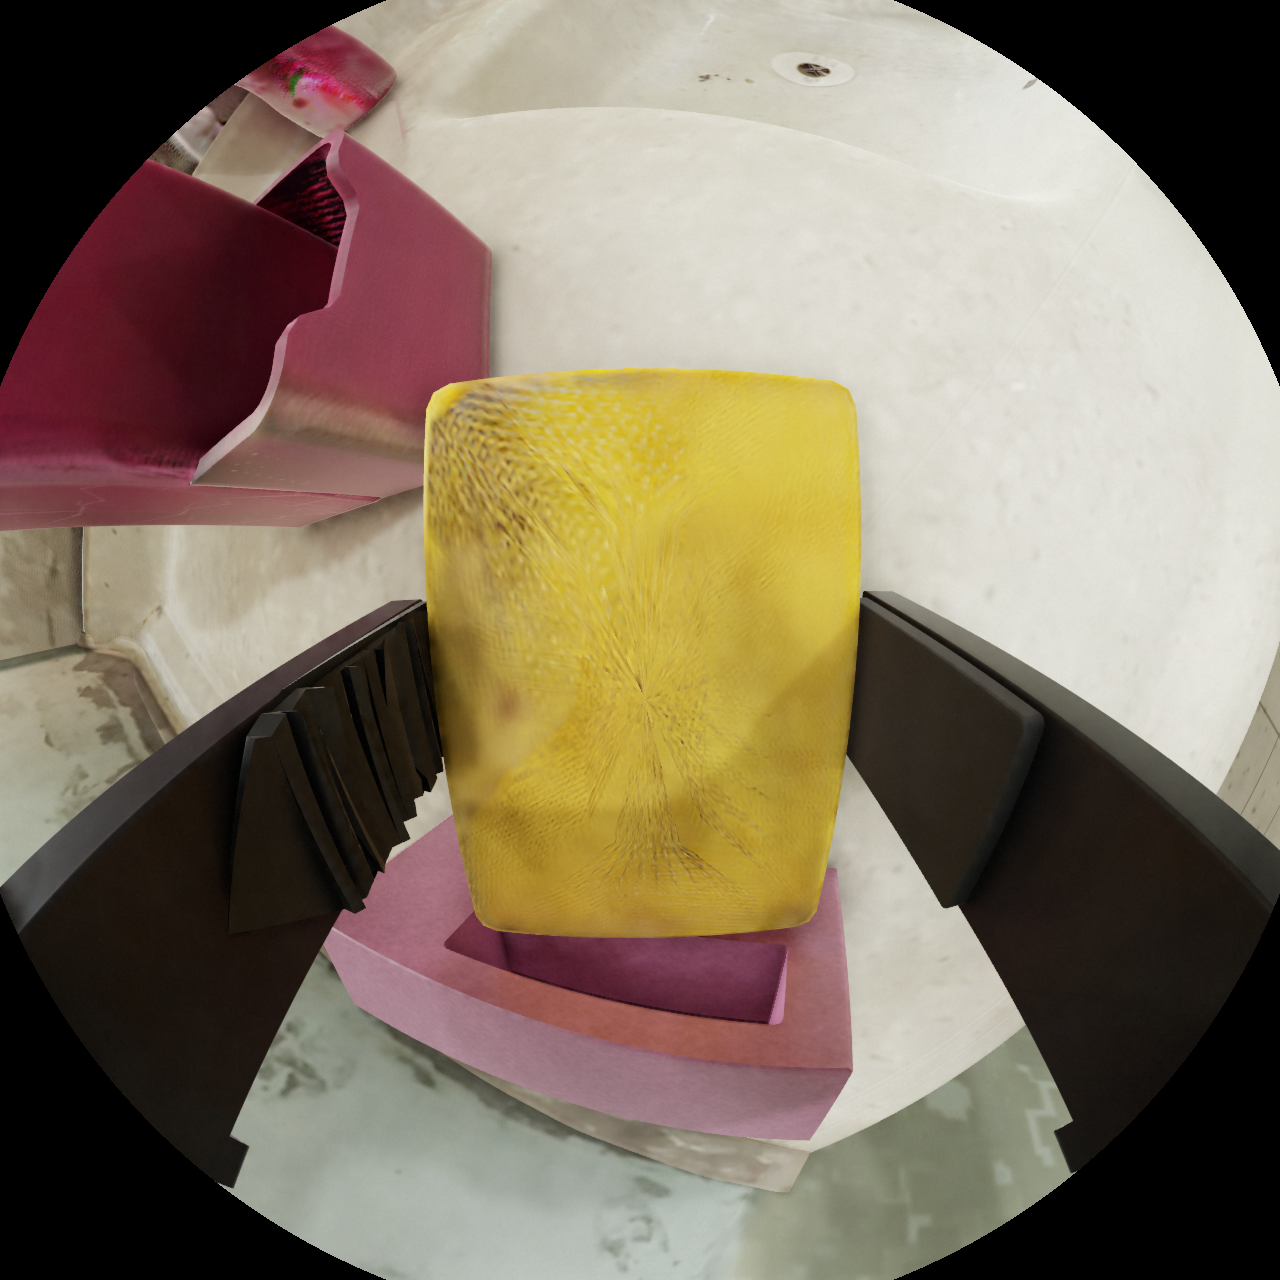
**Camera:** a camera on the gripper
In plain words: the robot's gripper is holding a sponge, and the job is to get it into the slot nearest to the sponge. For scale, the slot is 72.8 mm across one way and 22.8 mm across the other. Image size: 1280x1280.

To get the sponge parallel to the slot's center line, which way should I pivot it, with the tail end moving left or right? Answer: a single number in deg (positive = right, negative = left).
0

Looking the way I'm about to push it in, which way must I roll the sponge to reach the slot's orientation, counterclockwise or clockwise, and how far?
Clockwise, 16°.

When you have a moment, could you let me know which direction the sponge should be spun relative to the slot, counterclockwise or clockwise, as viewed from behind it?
Clockwise

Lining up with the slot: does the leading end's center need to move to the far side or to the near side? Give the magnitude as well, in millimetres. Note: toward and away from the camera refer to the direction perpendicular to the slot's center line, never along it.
near side, 11.1 mm

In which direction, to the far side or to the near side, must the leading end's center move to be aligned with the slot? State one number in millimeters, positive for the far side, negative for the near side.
-11.1

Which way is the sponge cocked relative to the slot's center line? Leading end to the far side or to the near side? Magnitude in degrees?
far side, 1 degree
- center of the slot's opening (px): (611, 958)
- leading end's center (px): (646, 907)
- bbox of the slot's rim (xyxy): [440, 892, 788, 1025]
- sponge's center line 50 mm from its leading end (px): (644, 697)
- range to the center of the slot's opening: 10.8 cm
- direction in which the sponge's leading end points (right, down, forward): [0.01, 0.98, 0.17]
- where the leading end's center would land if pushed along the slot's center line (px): (646, 923)
